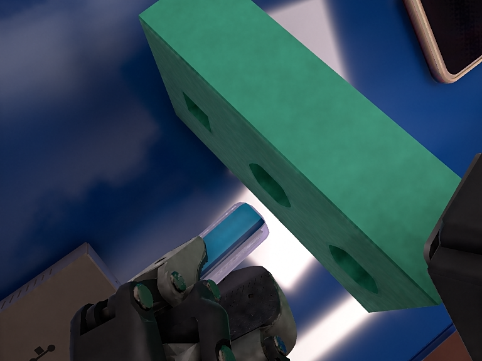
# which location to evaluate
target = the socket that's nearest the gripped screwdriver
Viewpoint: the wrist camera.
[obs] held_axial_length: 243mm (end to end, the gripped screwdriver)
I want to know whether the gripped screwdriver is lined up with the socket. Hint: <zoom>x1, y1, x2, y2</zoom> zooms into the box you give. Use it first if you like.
<zoom>190, 130, 320, 260</zoom>
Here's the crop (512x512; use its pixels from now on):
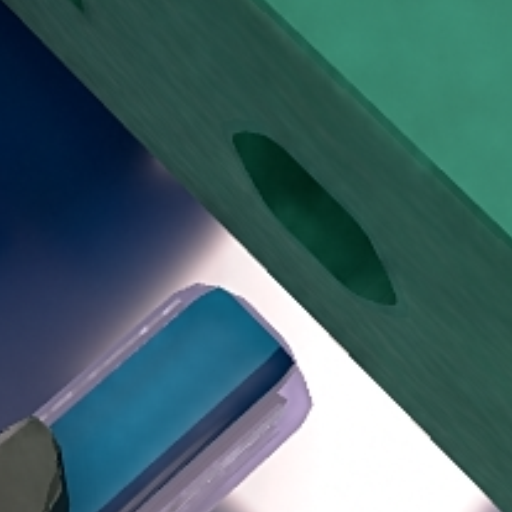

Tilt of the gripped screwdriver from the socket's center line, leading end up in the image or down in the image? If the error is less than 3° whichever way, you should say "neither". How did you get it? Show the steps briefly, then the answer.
Leading end at [264, 334]
30 mm back along its center line: [83, 496]
If it were straight, that would be at [83, 497]
The difference has a component of 1.0 px up in the image
At about 8.33 px/mm, that's 1.0 / 8.33 = 0.1 mm
Its rear end leans asin(0.1 / 30) = 0° that way
Final answer: neither

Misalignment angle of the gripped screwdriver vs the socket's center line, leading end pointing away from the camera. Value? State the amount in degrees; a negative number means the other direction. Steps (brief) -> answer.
If it were straight, the gripped screwdriver would be seen about 80° from end-on
It's seen about 76° from end-on
Its rear end leans 80 - 76 = 4° closer to the camera, so its leading end points farther from the camera
Final answer: 4

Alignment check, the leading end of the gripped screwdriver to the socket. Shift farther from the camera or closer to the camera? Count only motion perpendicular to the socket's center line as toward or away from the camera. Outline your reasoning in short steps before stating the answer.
Leading end at [264, 334], socket at [312, 218]
Gap along the axis ≈ 12.2 mm
Pushed straight in, it lands at [335, 270]
Its miss has a component of 18.0 px farther from the camera
Scale that way ≈ 1.88 px/mm
Offset = 18.0 / 1.88 = 9.6 mm
Final answer: closer

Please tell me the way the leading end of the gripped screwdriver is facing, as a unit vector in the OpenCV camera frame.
[0.73, -0.63, 0.27]
